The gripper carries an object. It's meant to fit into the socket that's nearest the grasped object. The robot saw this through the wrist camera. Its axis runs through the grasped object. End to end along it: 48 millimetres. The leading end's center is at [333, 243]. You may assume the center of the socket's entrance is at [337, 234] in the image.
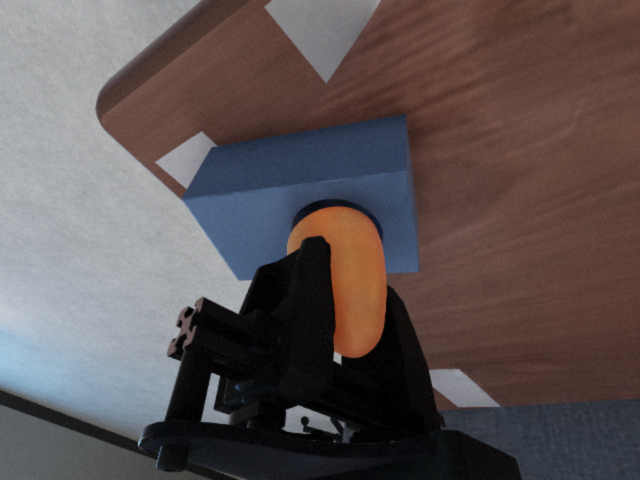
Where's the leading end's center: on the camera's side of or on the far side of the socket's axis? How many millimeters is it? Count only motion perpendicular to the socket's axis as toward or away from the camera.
4.7 mm to the camera's side
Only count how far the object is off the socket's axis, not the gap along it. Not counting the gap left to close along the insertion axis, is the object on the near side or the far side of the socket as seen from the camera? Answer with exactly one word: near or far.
near
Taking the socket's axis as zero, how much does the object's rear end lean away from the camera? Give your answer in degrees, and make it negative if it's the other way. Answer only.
-8.4
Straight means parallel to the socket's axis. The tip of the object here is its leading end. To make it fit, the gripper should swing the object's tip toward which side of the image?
Right
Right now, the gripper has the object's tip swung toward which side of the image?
Left
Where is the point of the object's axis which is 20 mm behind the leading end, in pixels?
[341, 282]
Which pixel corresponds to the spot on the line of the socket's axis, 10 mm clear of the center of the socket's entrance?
[334, 253]
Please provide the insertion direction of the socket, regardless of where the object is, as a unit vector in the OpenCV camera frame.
[0.14, -0.74, 0.66]
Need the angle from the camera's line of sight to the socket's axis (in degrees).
47.5
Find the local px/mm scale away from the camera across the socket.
1.7
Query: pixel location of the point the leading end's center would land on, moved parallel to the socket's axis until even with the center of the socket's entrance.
[335, 226]
